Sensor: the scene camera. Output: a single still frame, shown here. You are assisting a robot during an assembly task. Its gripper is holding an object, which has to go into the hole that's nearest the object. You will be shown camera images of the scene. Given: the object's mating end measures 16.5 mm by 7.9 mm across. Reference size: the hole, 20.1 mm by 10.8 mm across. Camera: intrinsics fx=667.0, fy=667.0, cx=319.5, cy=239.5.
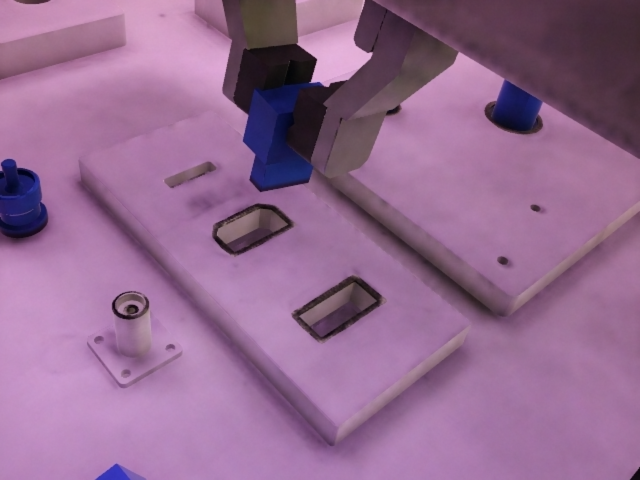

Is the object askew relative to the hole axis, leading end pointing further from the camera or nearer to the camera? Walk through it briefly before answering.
Leading end at [277, 179]
10 mm back along its center line: [285, 149]
If it were straight, that would be at [280, 150]
The difference has a component of 1.9 px further from the camera
At about 2.23 px/mm, that's 1.9 / 2.23 = 0.9 mm
Its top leans asin(0.9 / 10) = 5° that way, so its leading end points nearer to the camera
So: nearer
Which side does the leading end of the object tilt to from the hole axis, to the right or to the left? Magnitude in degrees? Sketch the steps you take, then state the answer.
Leading end at [277, 179]
10 mm back along its center line: [285, 149]
If it were straight, that would be at [280, 150]
The difference has a component of 4.9 px to the right
At about 3.73 px/mm, that's 4.9 / 3.73 = 1.3 mm
Its top leans asin(1.3 / 10) = 7° that way, so its leading end points to the left
So: left, 7°
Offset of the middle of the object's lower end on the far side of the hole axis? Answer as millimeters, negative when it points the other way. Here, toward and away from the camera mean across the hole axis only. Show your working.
Leading end at [277, 179], hole at [251, 226]
Gap along the axis ≈ 13.2 mm
Pushed straight in, it lands at [273, 214]
Its miss has a component of 14.5 px further from the camera
Scale that way ≈ 2.35 px/mm
Offset = 14.5 / 2.35 = 6.2 mm
So: +6.2
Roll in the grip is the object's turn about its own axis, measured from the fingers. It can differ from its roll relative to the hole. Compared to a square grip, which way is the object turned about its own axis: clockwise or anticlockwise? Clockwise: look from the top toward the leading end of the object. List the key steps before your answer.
Across its leading end, its midline runs from [252, 184] to [301, 175]
Square in the fingers, that would run from [255, 186] to [298, 172]
So it's rolled about 9° clockwise
So: clockwise
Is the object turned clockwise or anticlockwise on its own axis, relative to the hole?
clockwise
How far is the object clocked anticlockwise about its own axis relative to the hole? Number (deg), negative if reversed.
-7
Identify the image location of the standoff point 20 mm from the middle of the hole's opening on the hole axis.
[255, 171]
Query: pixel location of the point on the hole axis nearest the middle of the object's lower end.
[254, 191]
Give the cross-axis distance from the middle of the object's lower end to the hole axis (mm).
8.7 mm
